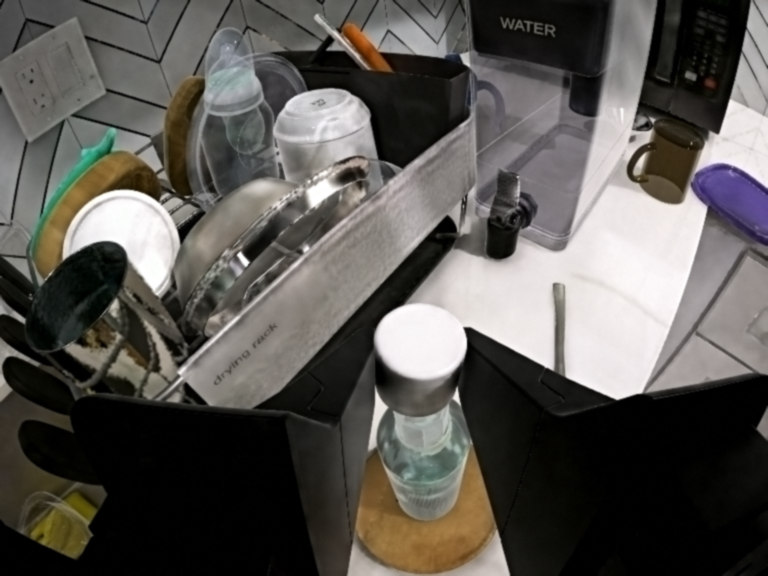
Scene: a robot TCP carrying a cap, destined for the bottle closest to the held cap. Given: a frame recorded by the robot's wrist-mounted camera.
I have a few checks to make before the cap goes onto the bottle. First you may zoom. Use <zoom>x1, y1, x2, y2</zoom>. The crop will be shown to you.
<zoom>340, 320, 510, 490</zoom>
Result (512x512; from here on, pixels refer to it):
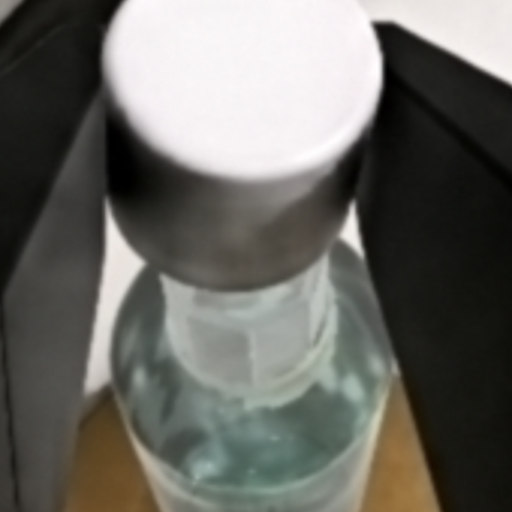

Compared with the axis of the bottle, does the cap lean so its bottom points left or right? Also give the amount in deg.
left, 6°

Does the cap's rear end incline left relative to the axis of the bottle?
no

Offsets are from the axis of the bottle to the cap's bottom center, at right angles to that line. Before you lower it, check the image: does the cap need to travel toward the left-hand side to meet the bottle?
No

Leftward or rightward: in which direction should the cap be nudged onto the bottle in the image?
Rightward

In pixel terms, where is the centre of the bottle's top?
x=243, y=254

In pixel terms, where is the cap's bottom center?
x=229, y=182

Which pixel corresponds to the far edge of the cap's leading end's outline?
x=220, y=81

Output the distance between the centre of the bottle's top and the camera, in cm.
12.5 cm

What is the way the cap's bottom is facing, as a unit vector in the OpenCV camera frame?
[0.01, 0.68, 0.73]

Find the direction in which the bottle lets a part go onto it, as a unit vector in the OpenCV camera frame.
[0.11, 0.66, 0.74]

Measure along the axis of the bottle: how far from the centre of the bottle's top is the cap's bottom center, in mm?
16.1 mm

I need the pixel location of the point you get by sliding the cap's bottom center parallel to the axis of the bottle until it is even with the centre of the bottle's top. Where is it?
x=236, y=254
